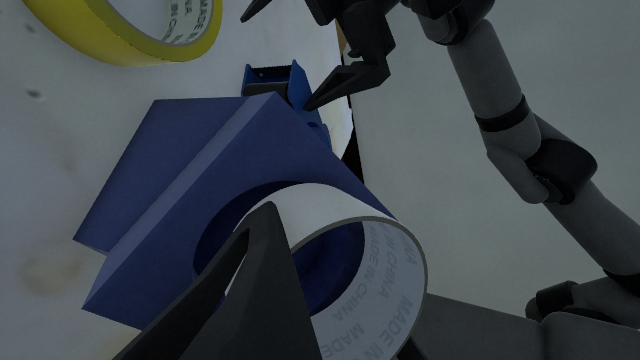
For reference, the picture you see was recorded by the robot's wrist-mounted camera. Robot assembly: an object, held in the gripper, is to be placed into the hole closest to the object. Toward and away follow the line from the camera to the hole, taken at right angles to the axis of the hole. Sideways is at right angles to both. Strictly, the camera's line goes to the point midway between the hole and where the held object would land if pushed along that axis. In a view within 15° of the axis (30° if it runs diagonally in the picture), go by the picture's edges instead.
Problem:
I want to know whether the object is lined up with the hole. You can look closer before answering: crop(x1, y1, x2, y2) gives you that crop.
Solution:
crop(90, 10, 440, 360)
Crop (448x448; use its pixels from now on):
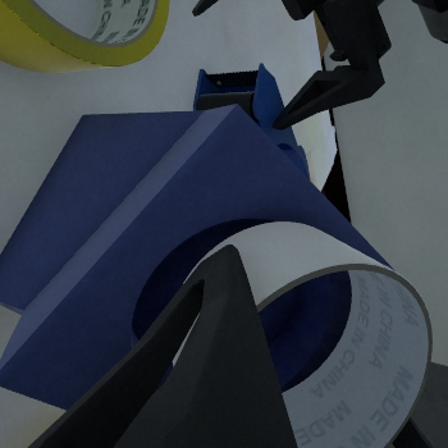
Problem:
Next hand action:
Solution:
Move the object 9.3 mm to the left and 6.2 mm nearer to the camera. Then slide it straight in.
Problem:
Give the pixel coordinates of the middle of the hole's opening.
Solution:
(244, 318)
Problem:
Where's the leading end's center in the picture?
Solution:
(273, 317)
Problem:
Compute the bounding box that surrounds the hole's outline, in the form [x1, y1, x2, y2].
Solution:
[131, 218, 331, 412]
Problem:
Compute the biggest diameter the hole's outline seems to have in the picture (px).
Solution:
217 px
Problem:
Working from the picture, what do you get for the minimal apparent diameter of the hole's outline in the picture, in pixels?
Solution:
175 px
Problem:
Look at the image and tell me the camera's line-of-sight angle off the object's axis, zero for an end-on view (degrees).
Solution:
37°
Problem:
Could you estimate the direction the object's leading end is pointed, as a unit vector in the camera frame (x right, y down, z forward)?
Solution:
[-0.42, -0.23, 0.87]
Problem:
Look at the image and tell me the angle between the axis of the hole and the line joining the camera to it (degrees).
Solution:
34°
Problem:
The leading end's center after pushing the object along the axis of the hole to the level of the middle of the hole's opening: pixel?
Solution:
(270, 313)
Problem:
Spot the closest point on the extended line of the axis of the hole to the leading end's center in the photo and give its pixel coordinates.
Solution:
(247, 323)
